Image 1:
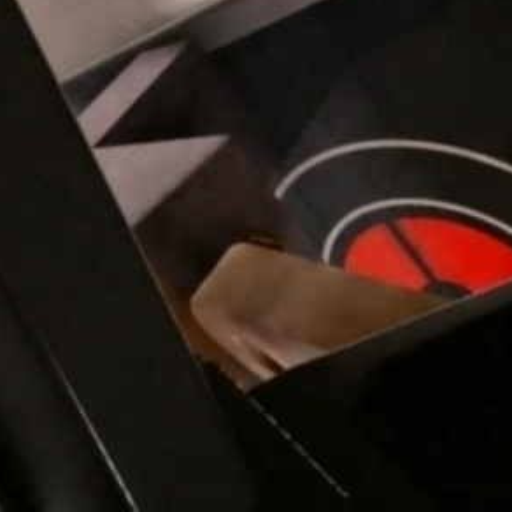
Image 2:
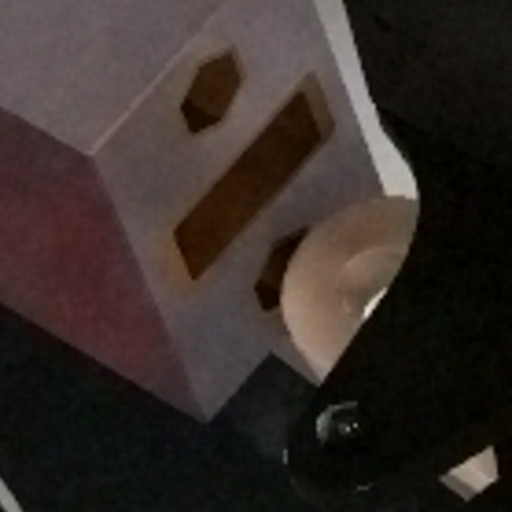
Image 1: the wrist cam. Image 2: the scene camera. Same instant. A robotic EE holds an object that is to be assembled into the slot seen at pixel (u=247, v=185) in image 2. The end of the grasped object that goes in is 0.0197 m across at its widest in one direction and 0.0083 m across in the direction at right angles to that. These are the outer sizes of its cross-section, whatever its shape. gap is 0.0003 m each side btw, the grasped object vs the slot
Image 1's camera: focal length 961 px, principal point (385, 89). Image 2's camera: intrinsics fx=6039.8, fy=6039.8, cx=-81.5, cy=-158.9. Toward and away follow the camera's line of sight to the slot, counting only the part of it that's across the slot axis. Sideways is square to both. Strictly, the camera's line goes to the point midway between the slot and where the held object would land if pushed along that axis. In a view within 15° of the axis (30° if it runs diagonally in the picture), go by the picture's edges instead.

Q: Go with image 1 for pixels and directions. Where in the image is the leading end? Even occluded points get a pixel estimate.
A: (235, 311)

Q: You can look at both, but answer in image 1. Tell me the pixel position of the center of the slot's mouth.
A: (170, 360)

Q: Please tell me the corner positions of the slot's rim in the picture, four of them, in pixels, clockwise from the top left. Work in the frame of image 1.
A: (87, 326), (145, 270), (246, 391), (195, 448)

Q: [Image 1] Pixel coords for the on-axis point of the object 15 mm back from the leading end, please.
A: (311, 337)

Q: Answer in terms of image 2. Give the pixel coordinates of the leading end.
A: (319, 249)

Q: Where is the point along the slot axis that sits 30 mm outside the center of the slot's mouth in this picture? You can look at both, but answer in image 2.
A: (481, 316)

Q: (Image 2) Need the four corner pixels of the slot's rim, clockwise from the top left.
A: (302, 86), (322, 139), (193, 283), (171, 232)

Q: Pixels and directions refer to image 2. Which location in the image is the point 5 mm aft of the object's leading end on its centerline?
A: (354, 275)

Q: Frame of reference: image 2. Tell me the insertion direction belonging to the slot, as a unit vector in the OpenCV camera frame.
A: [-0.71, -0.38, 0.59]

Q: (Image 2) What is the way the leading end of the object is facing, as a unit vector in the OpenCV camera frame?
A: [-0.63, -0.47, 0.62]

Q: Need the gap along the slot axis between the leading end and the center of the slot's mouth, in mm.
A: 6.3 mm

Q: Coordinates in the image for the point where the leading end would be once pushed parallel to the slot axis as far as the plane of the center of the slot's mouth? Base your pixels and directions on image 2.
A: (272, 223)

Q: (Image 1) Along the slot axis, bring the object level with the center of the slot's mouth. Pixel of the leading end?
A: (211, 306)

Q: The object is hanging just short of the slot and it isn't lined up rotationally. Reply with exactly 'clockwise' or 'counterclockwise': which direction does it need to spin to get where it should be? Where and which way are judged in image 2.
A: clockwise

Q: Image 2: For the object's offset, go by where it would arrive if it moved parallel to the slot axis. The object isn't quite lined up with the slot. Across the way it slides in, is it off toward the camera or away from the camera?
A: away

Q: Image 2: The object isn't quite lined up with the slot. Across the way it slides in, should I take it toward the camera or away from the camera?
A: toward
